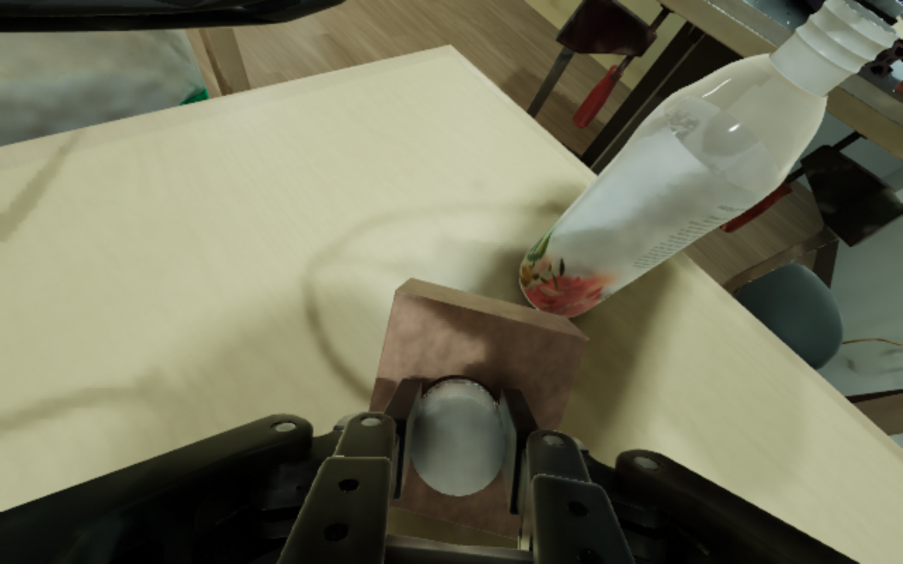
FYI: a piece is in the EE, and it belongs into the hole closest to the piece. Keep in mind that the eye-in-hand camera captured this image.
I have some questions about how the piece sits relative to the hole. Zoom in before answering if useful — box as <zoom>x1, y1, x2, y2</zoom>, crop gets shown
<zoom>340, 340, 530, 530</zoom>
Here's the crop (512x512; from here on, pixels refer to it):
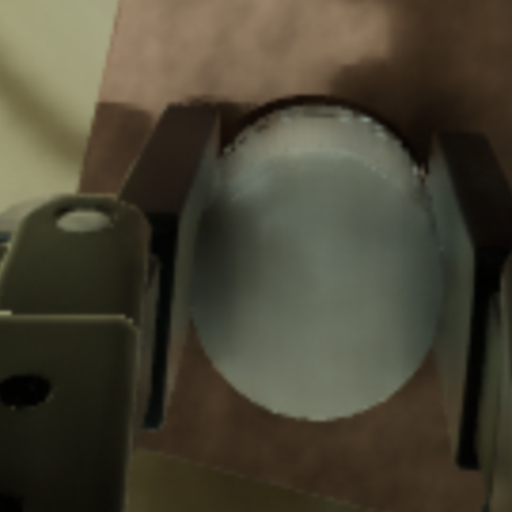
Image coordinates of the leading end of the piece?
(316, 224)
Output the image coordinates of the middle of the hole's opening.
(314, 202)
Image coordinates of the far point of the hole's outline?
(306, 305)
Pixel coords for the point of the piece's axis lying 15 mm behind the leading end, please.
(316, 260)
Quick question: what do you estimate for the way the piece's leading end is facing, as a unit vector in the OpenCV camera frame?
[0.02, 0.13, 0.99]
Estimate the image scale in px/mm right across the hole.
6.9
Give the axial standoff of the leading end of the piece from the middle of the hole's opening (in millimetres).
5.6
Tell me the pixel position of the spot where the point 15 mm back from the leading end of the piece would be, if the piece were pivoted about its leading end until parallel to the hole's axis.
(311, 295)
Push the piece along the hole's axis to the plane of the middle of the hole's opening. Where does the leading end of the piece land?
(318, 202)
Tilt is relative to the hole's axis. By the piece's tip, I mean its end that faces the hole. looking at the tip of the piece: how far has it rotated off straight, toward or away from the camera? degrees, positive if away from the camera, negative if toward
+17°
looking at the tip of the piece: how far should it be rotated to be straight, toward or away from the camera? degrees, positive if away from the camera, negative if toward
-17°
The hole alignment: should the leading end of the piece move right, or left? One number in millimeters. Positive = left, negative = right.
0.5
